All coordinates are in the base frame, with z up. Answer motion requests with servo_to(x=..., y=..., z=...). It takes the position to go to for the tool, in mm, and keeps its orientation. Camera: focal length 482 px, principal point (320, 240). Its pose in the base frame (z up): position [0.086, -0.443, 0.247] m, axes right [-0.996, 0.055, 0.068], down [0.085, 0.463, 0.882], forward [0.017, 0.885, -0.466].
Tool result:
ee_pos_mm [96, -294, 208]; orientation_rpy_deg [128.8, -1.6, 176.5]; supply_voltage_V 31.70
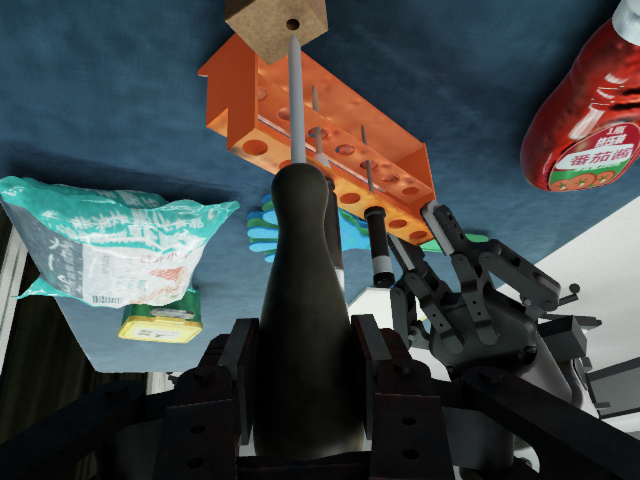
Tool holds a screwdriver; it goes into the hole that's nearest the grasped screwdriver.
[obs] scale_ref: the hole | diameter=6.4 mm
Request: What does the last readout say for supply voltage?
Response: 31.70 V
